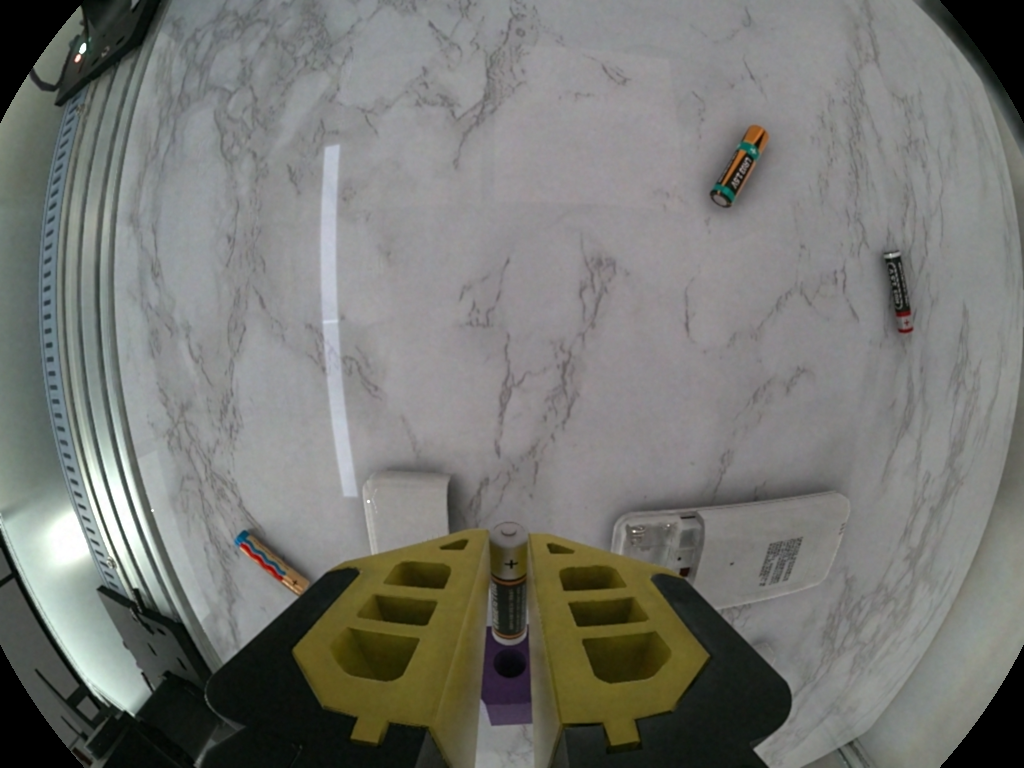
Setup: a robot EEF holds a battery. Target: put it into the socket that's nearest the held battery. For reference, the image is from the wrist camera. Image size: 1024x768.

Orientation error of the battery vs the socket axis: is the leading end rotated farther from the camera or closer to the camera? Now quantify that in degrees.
11° closer
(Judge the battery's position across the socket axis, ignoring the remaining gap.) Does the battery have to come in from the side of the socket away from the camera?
Yes
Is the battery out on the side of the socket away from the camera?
Yes
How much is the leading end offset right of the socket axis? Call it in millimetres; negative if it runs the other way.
-0.1
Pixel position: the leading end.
[509, 632]
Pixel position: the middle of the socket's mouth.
[510, 663]
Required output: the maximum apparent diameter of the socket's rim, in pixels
34
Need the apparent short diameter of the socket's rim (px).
29
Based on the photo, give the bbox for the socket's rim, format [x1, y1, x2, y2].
[493, 648, 526, 678]
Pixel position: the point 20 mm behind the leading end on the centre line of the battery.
[509, 594]
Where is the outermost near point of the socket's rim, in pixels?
[510, 678]
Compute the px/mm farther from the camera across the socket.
2.6
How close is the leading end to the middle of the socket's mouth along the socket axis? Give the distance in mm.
21.1 mm
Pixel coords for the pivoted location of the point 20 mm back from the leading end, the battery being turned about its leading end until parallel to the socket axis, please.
[509, 605]
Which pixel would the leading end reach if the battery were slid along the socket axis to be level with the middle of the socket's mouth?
[509, 654]
